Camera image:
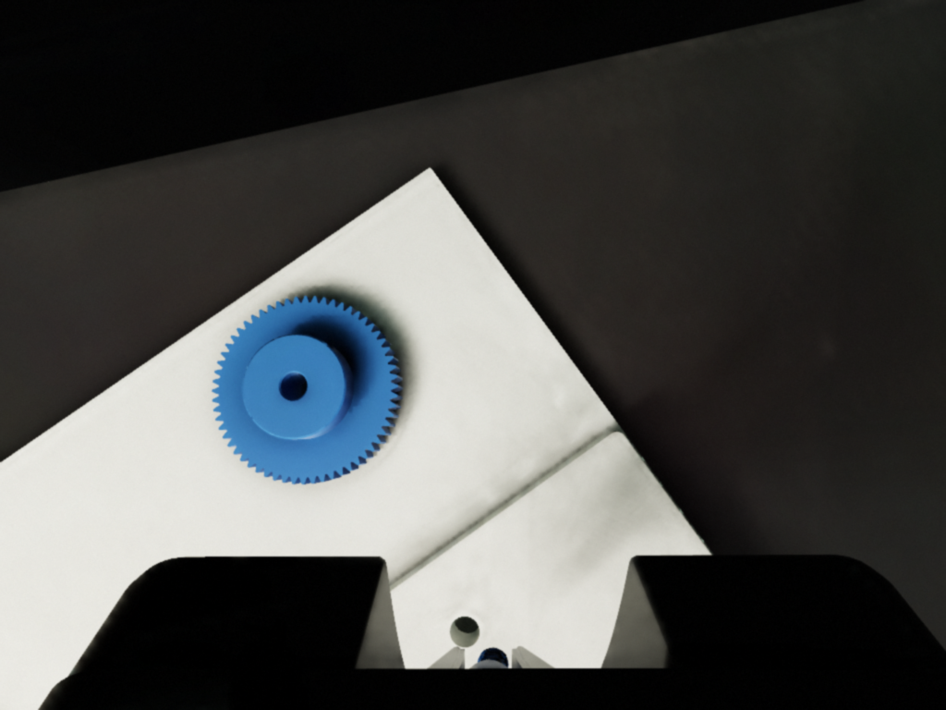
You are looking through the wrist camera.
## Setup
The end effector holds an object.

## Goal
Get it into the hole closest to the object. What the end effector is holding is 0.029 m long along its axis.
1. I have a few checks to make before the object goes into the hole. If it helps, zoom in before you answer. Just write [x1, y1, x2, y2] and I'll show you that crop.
[430, 580, 560, 710]
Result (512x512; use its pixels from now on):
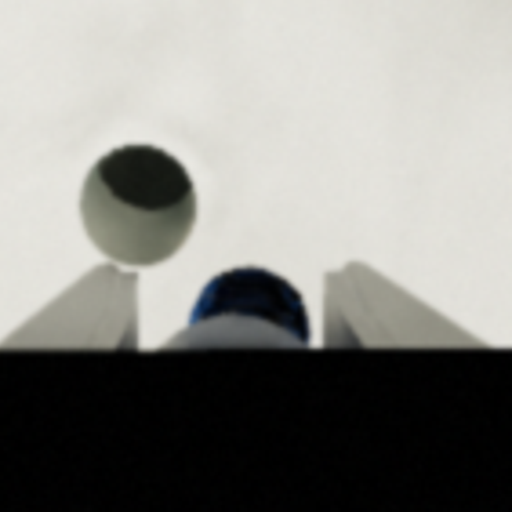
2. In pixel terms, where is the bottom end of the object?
(249, 329)
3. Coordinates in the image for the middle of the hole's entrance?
(138, 204)
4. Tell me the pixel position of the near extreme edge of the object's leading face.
(258, 265)
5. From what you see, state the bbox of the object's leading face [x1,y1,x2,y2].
[188, 264, 311, 395]
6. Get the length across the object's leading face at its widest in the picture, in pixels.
131
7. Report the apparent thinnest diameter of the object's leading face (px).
121
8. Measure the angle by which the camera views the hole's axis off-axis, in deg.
16
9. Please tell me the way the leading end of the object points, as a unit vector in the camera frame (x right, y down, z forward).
[0.07, 0.19, 0.98]
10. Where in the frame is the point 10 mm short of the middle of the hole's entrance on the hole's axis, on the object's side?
(129, 245)
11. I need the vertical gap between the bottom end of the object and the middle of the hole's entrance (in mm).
27
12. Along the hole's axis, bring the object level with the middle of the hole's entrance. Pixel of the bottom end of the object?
(256, 208)
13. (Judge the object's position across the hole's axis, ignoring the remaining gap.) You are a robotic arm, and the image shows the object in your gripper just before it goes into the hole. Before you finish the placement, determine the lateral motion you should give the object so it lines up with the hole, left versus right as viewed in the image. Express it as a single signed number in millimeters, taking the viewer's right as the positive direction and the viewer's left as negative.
-9 mm
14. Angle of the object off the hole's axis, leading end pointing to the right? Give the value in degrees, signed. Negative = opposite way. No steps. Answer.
+2
